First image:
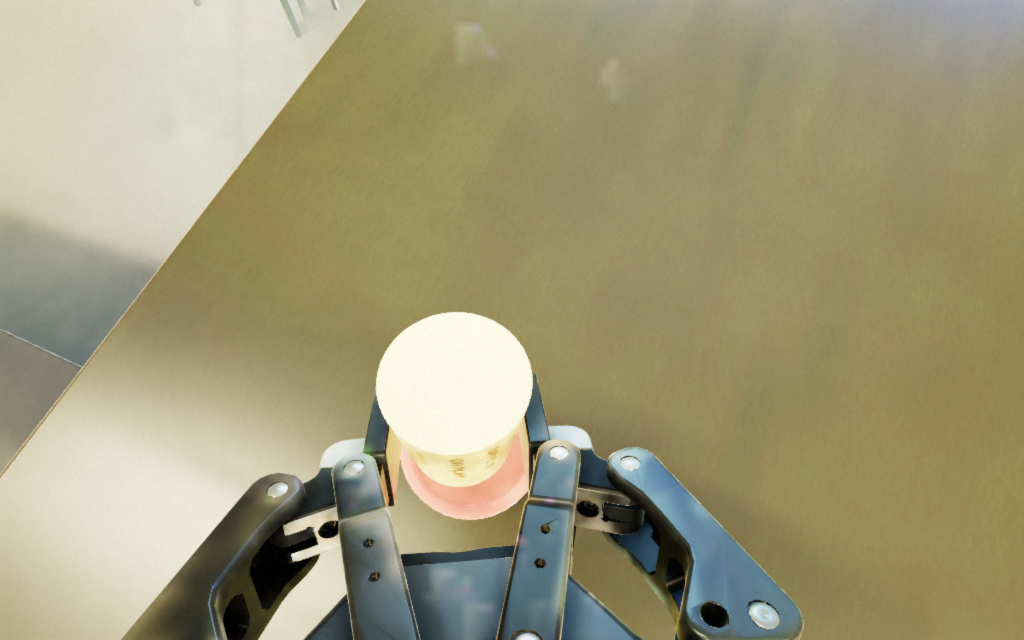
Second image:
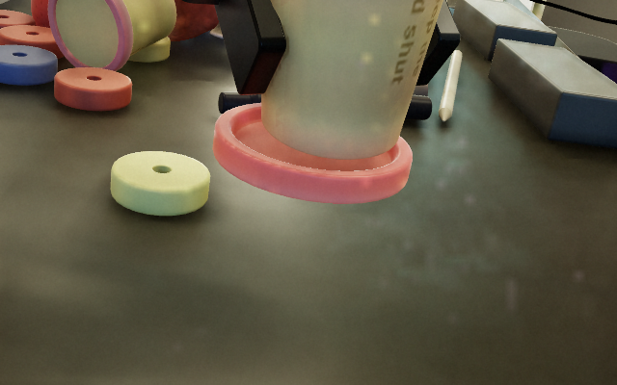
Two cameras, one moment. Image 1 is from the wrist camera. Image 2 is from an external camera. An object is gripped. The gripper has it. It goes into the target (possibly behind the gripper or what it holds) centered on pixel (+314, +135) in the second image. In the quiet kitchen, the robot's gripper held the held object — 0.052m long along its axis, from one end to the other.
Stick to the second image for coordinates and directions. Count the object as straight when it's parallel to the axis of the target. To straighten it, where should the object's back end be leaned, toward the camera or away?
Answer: It should be leaned away from the camera.
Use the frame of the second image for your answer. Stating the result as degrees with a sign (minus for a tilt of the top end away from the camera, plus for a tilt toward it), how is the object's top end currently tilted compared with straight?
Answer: +8°
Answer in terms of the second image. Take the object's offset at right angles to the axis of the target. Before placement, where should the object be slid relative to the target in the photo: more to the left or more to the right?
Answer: It should be slid more to the left.
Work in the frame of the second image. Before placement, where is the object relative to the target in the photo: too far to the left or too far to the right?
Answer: It's too far to the right.
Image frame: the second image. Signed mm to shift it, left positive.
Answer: 4 mm
